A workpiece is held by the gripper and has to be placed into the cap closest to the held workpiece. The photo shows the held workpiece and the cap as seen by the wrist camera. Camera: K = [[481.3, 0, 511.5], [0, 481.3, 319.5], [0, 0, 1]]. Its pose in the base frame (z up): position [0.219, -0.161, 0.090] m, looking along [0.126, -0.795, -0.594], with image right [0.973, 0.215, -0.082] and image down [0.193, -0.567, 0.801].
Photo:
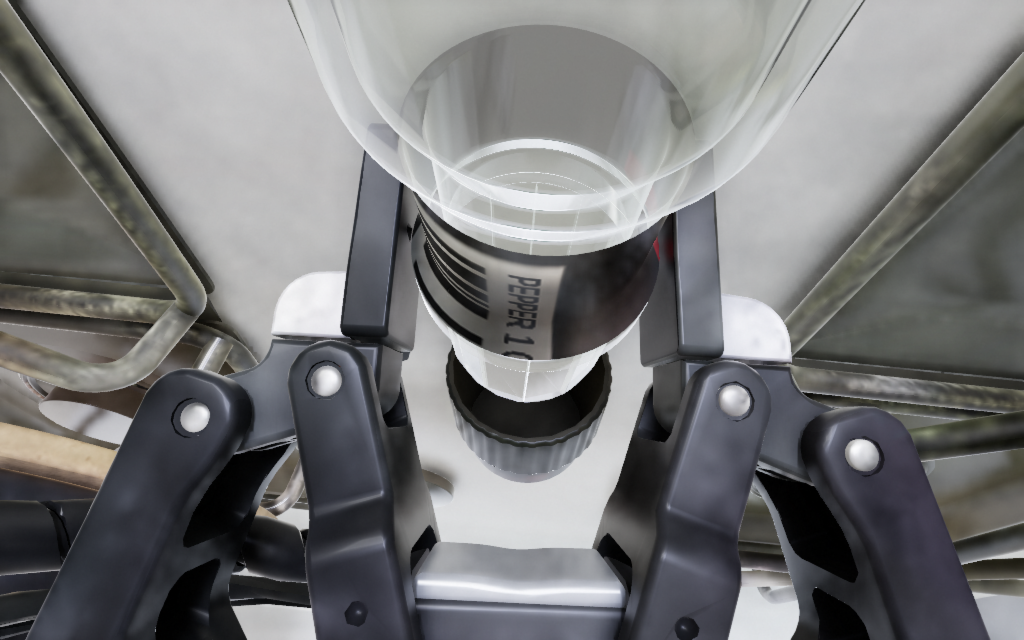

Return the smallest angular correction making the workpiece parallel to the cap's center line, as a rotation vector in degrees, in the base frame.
[-13, -3, 1]
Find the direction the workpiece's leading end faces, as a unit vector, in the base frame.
[0.18, -0.95, -0.24]
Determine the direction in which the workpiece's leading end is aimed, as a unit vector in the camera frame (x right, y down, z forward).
[-0.01, 0.39, 0.92]
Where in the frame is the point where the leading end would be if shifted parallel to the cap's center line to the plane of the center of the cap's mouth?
(526, 347)
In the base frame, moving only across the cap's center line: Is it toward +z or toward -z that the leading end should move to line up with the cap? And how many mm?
+z, 6 mm
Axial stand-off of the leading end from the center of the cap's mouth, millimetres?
7 mm
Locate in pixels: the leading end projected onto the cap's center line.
(529, 350)
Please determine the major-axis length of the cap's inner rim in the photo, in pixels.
150 px
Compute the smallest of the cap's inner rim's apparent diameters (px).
130 px
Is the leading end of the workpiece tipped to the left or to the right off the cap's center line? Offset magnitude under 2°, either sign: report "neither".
neither
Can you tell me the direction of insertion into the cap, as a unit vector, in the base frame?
[0.21, -0.98, -0.01]
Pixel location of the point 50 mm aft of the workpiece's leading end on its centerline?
(538, 216)
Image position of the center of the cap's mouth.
(528, 366)
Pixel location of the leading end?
(526, 331)
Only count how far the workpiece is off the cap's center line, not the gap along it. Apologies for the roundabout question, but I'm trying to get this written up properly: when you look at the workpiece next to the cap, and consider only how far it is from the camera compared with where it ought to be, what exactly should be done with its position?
Move it closer to the camera
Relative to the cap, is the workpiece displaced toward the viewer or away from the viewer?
Away from the viewer
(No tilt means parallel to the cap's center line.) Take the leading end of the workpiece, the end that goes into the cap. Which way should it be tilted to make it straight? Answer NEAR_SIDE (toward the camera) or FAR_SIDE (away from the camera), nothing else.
NEAR_SIDE
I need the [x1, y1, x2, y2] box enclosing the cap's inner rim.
[453, 306, 603, 437]
